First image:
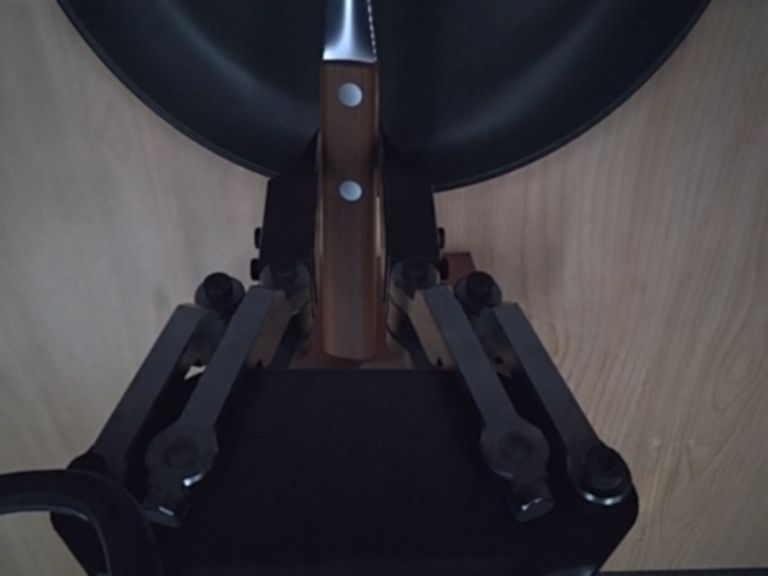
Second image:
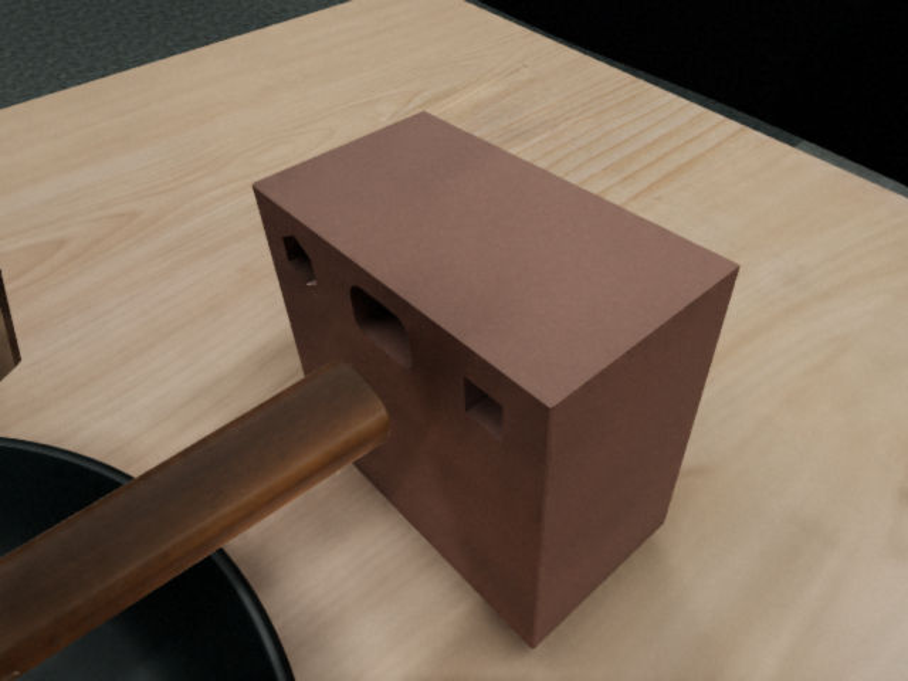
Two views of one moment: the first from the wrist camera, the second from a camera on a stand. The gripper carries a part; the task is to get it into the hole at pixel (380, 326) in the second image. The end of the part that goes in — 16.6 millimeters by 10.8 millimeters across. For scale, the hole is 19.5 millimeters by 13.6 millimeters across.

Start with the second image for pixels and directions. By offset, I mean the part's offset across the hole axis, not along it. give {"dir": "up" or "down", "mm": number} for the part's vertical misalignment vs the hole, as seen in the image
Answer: {"dir": "down", "mm": 9.9}

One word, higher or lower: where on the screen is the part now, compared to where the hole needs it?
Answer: lower

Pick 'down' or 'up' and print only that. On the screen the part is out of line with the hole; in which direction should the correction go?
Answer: up

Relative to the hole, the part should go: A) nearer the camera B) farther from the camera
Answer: B

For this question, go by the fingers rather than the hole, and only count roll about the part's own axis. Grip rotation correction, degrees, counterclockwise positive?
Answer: +13°

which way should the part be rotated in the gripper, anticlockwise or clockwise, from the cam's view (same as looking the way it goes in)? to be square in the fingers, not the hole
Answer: anticlockwise

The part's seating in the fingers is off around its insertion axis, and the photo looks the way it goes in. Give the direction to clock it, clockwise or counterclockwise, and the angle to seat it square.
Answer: counterclockwise, 13°

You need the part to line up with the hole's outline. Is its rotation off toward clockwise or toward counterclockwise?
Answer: It's off toward clockwise.
